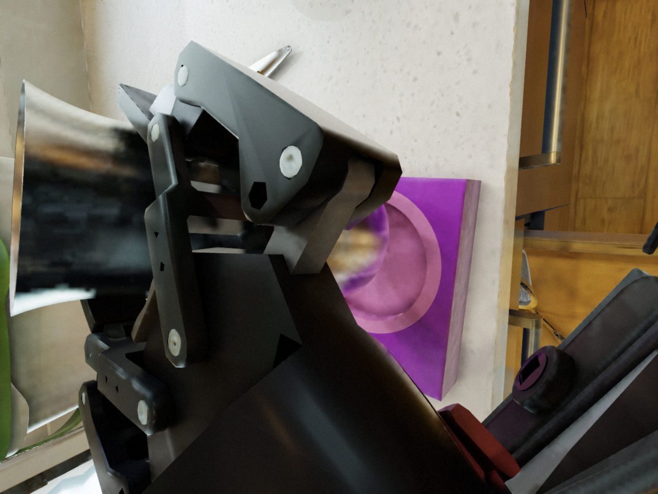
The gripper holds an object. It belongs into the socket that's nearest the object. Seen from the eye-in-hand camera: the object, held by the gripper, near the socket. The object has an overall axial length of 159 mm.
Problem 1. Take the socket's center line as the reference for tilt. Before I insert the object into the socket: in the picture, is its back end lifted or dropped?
Lifted
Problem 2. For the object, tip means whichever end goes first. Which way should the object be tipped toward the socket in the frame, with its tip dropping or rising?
rising
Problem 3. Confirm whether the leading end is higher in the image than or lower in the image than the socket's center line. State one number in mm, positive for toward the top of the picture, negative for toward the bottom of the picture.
20.0
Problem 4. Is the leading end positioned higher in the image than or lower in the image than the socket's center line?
Higher
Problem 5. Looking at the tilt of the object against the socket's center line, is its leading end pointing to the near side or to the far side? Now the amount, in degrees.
6° to the near side
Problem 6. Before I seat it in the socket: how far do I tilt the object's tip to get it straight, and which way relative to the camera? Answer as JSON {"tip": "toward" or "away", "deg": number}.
{"tip": "away", "deg": 6}
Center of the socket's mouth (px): [365, 260]
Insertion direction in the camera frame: [0.61, -0.12, 0.78]
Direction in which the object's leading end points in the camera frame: [0.72, 0.04, 0.69]
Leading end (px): [341, 235]
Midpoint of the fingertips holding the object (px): [116, 183]
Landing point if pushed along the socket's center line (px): [360, 232]
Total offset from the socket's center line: 20.0 mm
